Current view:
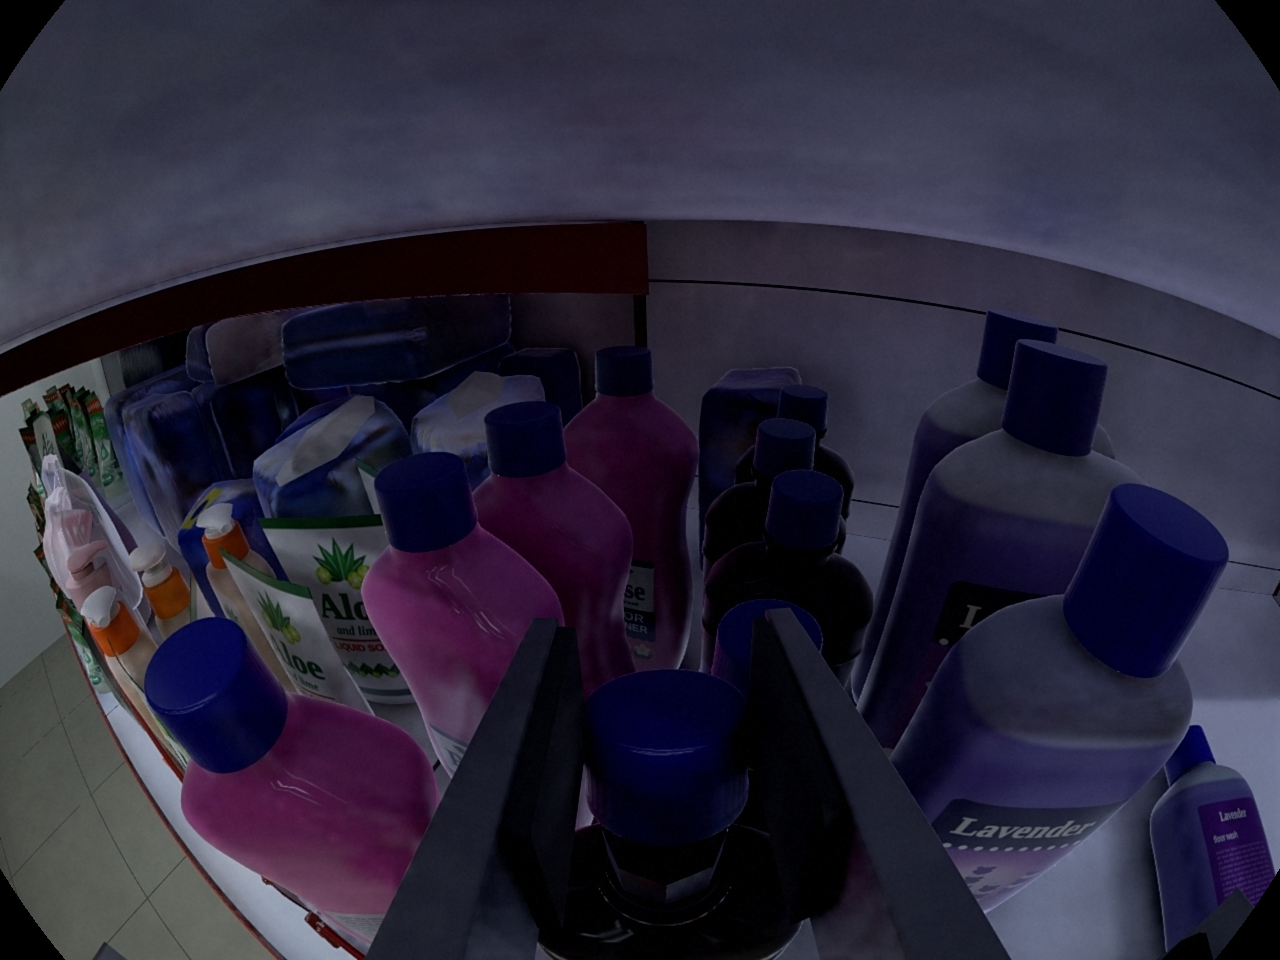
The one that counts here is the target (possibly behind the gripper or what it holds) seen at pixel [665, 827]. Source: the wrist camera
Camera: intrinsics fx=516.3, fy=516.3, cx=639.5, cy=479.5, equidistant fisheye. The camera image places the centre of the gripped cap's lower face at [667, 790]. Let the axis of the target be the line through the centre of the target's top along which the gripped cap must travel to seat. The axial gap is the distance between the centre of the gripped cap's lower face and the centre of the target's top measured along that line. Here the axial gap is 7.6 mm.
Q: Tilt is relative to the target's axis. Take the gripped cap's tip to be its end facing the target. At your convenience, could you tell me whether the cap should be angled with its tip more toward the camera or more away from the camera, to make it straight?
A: Away

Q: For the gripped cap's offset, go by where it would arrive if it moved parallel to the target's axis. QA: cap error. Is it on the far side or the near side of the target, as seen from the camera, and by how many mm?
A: Far side, 4.2 mm
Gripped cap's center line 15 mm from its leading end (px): [665, 723]
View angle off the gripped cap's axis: 49 degrees
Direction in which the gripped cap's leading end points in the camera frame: [0.04, 0.99, 0.10]
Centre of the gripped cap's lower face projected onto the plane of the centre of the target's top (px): [666, 808]
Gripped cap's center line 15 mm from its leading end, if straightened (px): [667, 747]
